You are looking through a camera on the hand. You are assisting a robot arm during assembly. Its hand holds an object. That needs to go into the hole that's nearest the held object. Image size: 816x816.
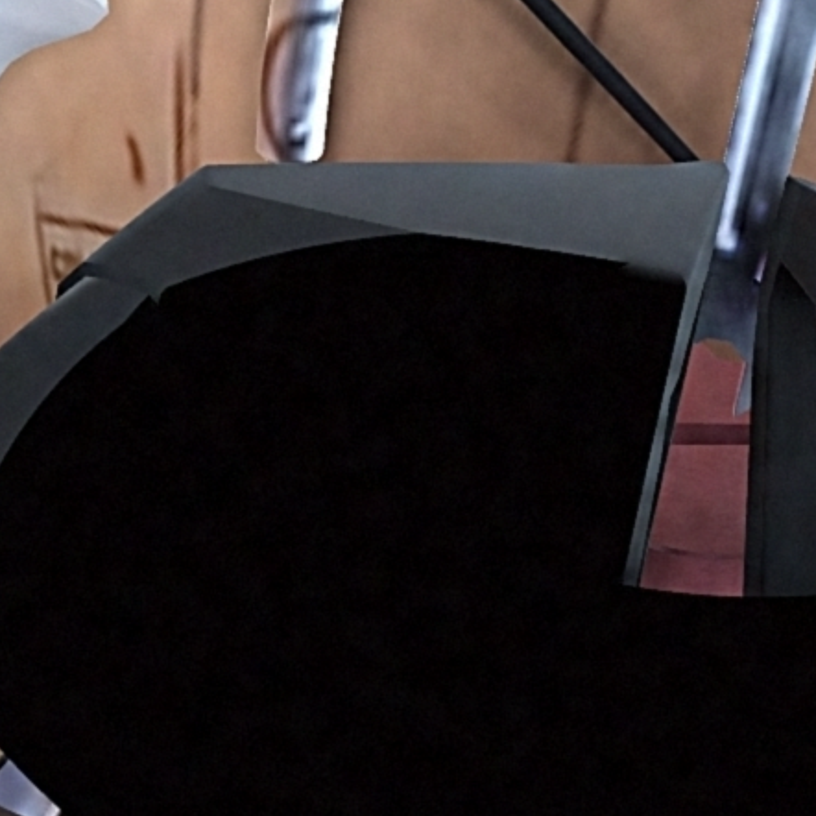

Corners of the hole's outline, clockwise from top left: (628, 421), (759, 423), (768, 444), (632, 443)

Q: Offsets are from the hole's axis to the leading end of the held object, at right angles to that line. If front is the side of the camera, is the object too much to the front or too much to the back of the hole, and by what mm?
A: Too much to the front, 3 mm.

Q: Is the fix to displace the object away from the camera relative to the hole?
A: Yes

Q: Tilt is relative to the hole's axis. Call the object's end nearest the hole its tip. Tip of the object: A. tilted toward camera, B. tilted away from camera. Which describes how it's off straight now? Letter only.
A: B

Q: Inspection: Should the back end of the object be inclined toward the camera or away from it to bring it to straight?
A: The back end should be inclined 6° away from the camera.
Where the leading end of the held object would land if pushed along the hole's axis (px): (694, 444)

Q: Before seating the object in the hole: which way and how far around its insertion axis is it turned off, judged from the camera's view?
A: clockwise 13°

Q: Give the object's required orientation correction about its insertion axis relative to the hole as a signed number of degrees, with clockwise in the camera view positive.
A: -13°
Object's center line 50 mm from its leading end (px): (769, 113)
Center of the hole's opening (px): (698, 433)
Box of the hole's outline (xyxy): [628, 421, 768, 444]

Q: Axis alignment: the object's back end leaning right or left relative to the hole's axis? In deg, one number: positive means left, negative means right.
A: -1
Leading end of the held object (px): (702, 408)
